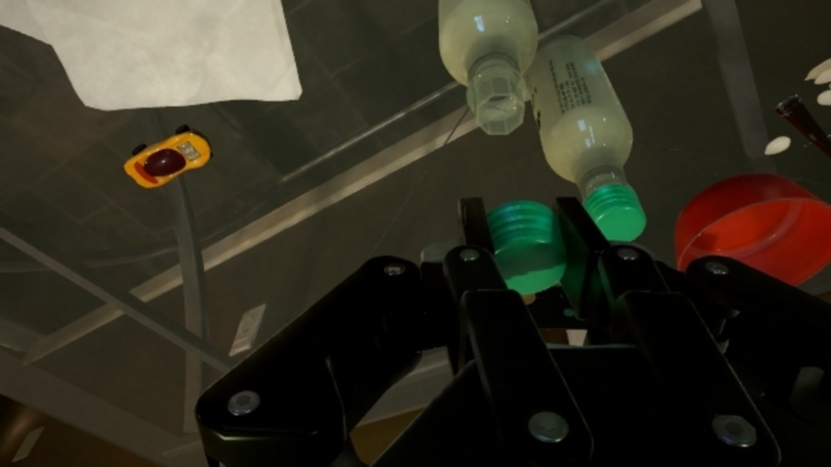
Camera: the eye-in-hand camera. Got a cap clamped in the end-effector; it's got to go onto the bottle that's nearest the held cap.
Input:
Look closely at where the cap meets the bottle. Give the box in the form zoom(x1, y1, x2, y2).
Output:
zoom(390, 0, 670, 280)
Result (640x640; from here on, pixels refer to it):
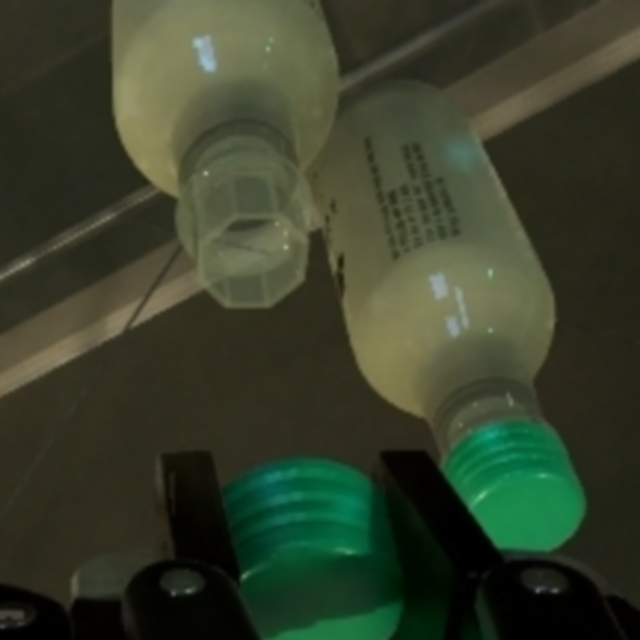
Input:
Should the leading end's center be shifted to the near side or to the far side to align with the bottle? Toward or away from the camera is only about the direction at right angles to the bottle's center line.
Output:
Near side
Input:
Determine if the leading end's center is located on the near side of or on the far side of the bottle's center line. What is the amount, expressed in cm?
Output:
Far side, 0.46 cm
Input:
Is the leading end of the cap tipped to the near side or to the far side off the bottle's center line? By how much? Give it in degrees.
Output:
Near side, 1°
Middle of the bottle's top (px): (252, 261)
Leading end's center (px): (292, 523)
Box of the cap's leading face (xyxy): [201, 453, 386, 585]
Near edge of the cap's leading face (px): (281, 455)
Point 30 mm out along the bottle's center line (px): (268, 362)
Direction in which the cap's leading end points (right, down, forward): [0.02, -0.71, 0.71]
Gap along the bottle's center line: 6.17 cm
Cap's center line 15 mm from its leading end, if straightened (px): (305, 601)
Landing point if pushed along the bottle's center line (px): (254, 284)
